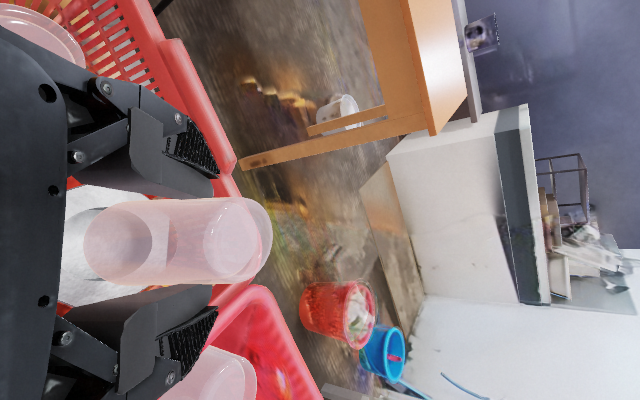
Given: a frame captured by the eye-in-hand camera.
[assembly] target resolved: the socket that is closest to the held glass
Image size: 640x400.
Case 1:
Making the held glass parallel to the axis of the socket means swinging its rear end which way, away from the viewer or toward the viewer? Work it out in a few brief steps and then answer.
If it were straight, the held glass would be seen about 23° from end-on
It's seen about 33° from end-on
Its rear end leans 33 - 23 = 10° away from the viewer, so its leading end points toward the viewer
So: toward

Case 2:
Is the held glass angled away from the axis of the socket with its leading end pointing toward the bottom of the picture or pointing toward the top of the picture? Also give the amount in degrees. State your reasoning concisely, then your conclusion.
Leading end at (137, 242)
50 mm back along its center line: (189, 241)
If it were straight, that would be at (176, 240)
The difference has a component of 1.2 px toward the bottom of the picture
At about 1.69 px/mm, that's 1.2 / 1.69 = 0.7 mm
Its rear end leans asin(0.7 / 50) = 1° that way, so its leading end points toward the top of the picture
So: up, 1°

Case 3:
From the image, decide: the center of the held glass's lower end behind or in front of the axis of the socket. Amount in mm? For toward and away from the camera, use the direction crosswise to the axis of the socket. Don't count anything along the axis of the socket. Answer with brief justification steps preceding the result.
Leading end at (137, 242), socket at (108, 243)
Gap along the axis ≈ 57.8 mm
Pushed straight in, it lands at (103, 243)
Its miss has a component of 4.8 px toward the viewer
Scale that way ≈ 1.45 px/mm
Offset = 4.8 / 1.45 = 3.3 mm
So: in front, 3.3 mm

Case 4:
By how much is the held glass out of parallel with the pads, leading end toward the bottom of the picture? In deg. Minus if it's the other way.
-1

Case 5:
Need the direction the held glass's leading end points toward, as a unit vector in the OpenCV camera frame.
[-0.90, 0.07, 0.43]
